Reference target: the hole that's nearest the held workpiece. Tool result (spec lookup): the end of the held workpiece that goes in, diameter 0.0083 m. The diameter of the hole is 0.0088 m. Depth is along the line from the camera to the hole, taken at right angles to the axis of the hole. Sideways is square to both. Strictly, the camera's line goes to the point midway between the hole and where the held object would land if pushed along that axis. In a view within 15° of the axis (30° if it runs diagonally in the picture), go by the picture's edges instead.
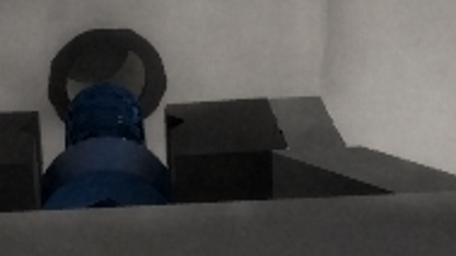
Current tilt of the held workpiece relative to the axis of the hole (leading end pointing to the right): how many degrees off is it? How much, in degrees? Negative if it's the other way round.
+8

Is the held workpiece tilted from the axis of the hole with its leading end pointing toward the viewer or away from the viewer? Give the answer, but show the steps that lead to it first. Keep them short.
Leading end at x=104, y=117
20 mm back along its center line: x=105, y=195
If it were straight, that would be at x=141, y=205
The difference has a component of 22.9 px toward the viewer
At about 9.29 px/mm, that's 22.9 / 9.29 = 2.5 mm
Its rear end leans asin(2.5 / 20) = 7° that way, so its leading end points away from the viewer
Answer: Away

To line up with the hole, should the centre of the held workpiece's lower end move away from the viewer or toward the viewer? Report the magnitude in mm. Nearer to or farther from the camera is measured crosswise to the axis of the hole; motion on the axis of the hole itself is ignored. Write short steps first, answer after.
Leading end at x=104, y=117, hole at x=107, y=82
Gap along the axis ≈ 3.6 mm
Pushed straight in, it lands at x=98, y=103
Its miss has a component of 16.3 px away from the viewer
Scale that way ≈ 8.35 px/mm
Offset = 16.3 / 8.35 = 2.0 mm
Answer: 2.0 mm toward
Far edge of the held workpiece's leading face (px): x=118, y=151
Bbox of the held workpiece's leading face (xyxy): [65, 80, 143, 153]
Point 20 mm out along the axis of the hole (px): x=143, y=165
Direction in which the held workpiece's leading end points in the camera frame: [0.00, -0.34, 0.94]
